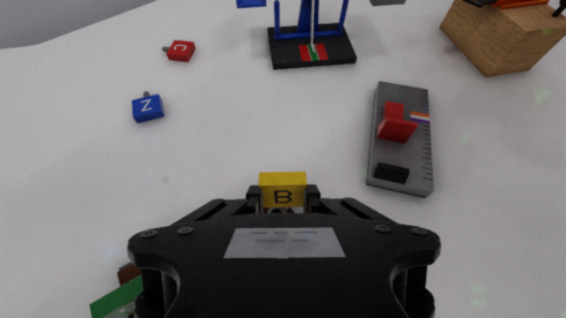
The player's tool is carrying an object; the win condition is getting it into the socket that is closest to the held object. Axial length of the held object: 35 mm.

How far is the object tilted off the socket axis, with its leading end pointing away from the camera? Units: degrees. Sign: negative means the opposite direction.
-10

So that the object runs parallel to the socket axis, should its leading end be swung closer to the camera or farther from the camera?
farther

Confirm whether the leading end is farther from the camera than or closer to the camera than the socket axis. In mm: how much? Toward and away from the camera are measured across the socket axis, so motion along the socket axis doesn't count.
farther, 0.3 mm
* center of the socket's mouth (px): [276, 214]
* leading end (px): [283, 209]
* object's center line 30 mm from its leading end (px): [282, 183]
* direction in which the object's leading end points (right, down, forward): [0.01, 0.65, 0.76]
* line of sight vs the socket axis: 18 degrees
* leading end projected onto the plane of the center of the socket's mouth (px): [283, 214]
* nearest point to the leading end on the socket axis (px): [276, 210]
